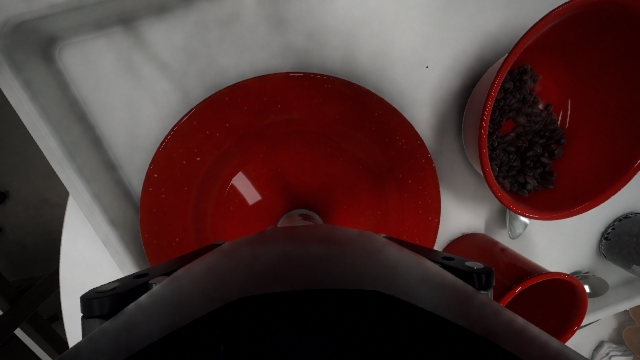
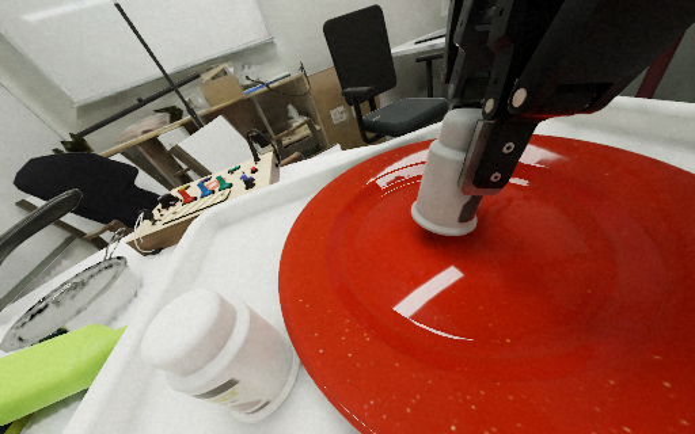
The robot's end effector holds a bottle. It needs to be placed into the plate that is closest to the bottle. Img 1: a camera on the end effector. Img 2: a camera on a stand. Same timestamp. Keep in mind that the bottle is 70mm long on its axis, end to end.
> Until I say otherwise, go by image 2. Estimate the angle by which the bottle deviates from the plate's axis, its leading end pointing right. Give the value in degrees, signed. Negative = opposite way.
-14
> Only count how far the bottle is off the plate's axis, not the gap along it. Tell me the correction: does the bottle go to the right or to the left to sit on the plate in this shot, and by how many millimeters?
To the right, 3.8 millimeters
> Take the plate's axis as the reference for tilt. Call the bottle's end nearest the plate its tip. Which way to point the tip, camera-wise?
Away from the camera.
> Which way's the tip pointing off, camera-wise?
Toward the camera.
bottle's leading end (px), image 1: (300, 233)
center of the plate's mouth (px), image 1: (302, 227)
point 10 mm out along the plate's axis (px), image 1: (303, 232)
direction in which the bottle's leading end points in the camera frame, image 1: [-0.10, 0.00, 1.00]
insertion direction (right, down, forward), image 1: [-0.13, -0.26, 0.96]
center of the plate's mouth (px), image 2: (447, 222)
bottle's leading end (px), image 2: (441, 215)
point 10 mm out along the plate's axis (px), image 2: (447, 212)
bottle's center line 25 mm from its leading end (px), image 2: (451, 186)
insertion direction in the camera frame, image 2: [0.28, 0.74, 0.61]
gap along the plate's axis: 5.9 mm
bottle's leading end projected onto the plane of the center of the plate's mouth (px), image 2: (442, 221)
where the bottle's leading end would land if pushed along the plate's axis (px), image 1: (300, 230)
